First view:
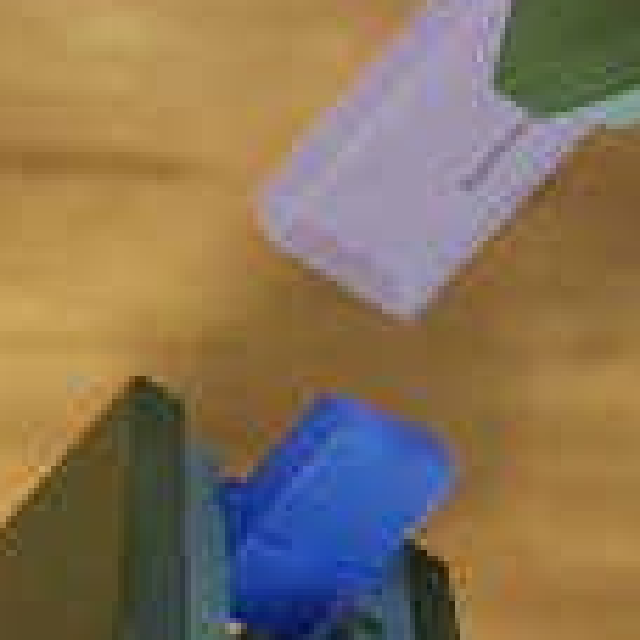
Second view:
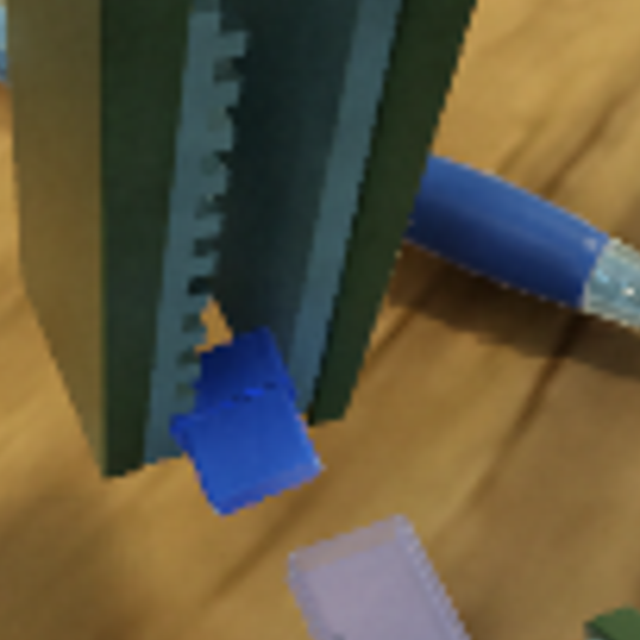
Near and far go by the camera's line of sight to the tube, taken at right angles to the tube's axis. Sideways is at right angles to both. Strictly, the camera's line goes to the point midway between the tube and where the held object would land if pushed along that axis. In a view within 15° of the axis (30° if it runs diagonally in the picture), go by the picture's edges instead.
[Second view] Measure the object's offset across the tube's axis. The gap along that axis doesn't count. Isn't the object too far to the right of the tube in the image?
No

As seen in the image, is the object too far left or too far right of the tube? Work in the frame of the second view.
Too far left

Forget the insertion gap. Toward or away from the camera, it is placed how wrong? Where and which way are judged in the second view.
Too much toward the camera

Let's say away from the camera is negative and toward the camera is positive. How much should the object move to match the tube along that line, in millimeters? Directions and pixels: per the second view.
-8.5 mm

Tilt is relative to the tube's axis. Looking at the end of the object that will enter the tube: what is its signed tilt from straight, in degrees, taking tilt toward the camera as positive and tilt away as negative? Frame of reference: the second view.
-6°

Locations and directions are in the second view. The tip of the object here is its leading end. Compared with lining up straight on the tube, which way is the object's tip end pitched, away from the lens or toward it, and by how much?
Away from the lens, 6°
